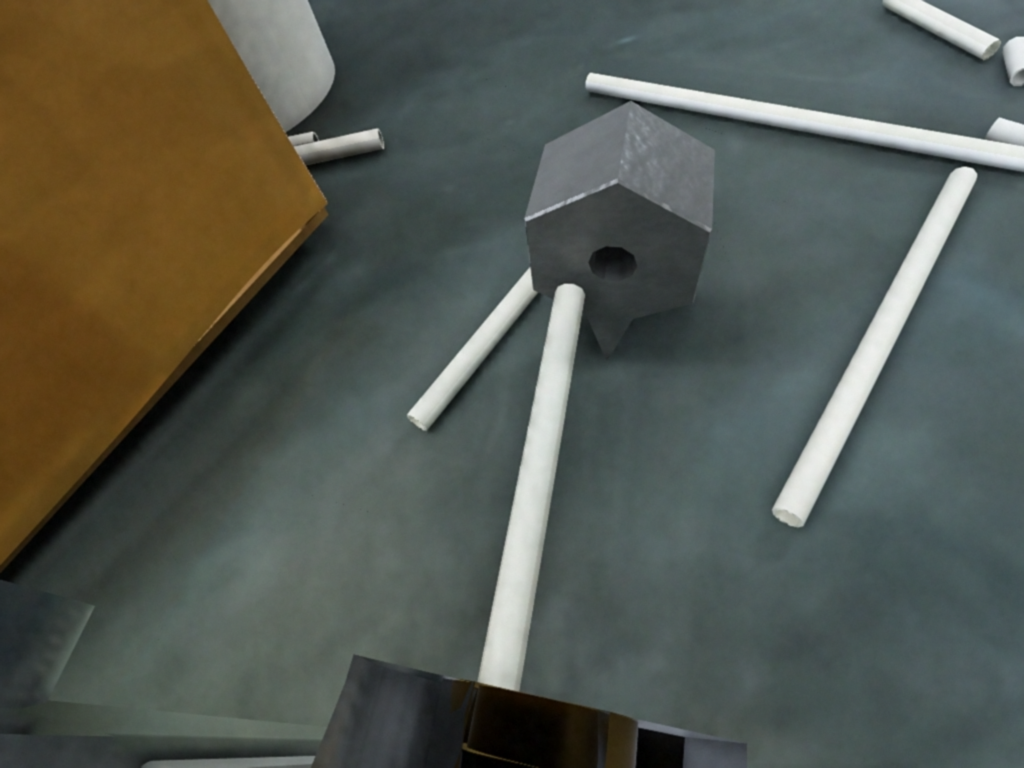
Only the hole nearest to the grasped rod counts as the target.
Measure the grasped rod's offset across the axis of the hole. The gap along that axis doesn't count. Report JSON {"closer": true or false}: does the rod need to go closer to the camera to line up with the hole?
{"closer": true}
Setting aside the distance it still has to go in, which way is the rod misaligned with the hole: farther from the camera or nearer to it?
Farther
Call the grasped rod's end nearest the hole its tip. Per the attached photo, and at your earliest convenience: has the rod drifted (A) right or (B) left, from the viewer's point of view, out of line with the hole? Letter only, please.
B
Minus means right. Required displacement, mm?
-6 mm
